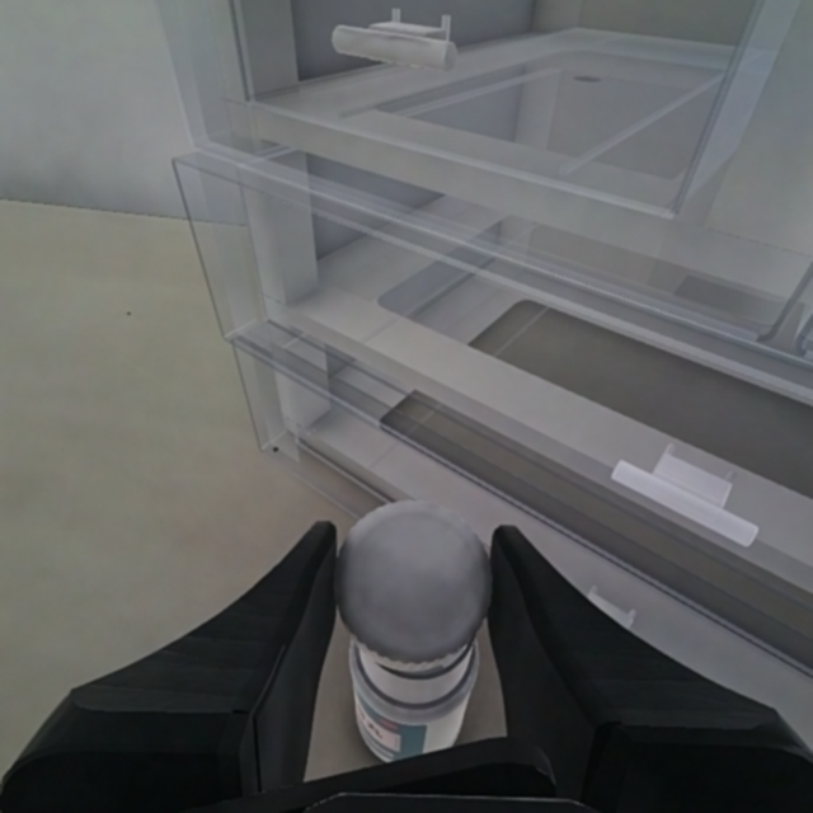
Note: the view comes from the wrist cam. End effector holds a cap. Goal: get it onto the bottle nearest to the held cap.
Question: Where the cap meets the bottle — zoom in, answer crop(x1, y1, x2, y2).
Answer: crop(300, 480, 600, 780)
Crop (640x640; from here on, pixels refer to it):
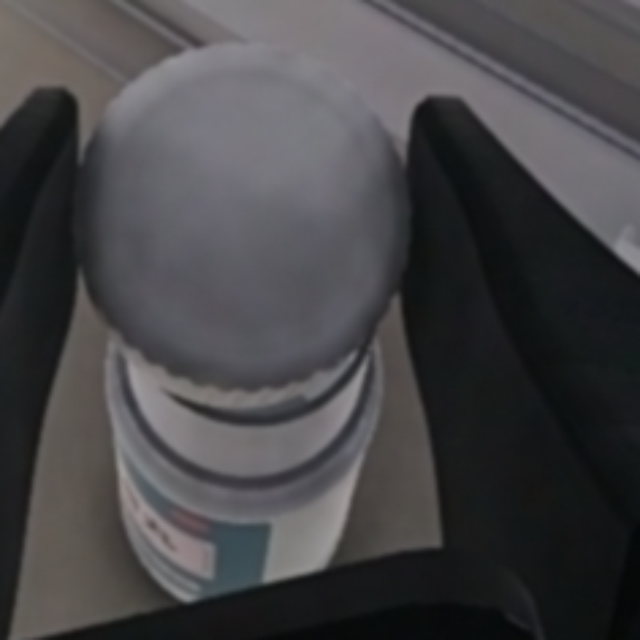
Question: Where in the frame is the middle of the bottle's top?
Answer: (250, 290)
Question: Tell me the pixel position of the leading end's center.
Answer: (235, 239)
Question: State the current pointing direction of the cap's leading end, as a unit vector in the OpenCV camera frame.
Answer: [-0.04, 0.53, 0.85]
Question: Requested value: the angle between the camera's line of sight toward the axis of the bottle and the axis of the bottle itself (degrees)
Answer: 25°
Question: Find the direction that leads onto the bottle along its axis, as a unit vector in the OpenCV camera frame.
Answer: [-0.03, 0.73, 0.68]
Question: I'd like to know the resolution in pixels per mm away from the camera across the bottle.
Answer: 8.1
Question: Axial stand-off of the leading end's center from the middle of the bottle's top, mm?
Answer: 7 mm
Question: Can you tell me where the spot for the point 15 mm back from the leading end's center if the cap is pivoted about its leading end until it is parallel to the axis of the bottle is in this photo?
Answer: (239, 171)
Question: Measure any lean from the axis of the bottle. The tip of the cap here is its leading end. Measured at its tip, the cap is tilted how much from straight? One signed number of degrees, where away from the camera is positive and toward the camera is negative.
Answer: +15°
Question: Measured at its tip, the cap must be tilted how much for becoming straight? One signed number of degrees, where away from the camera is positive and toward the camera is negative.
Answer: -15°
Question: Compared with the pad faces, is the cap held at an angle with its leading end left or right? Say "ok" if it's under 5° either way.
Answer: ok
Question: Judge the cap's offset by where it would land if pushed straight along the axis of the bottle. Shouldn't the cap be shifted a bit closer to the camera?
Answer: Yes
